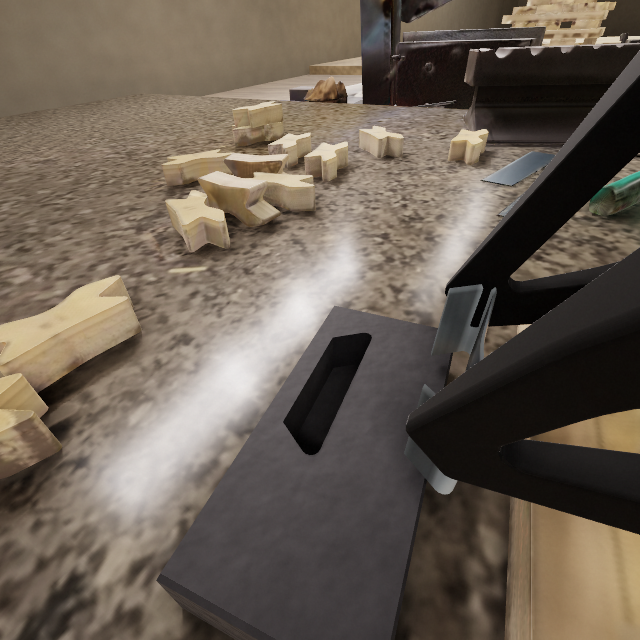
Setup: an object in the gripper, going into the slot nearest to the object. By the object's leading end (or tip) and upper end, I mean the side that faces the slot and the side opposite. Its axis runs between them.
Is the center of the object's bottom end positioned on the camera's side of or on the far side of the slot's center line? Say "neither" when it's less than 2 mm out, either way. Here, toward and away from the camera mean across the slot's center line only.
camera's side
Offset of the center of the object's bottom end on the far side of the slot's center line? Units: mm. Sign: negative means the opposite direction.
-5.4
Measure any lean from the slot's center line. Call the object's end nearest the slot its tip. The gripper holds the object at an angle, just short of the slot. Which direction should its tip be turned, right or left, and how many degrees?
Right, 3 degrees
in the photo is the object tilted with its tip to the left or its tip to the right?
left
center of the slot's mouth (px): [329, 380]
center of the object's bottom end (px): [441, 404]
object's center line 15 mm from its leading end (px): [455, 363]
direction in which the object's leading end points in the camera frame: [-0.01, 0.77, 0.64]
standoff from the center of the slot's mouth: 2.7 mm
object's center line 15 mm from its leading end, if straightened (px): [452, 362]
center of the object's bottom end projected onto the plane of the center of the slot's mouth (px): [439, 410]
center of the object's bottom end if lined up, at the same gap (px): [329, 373]
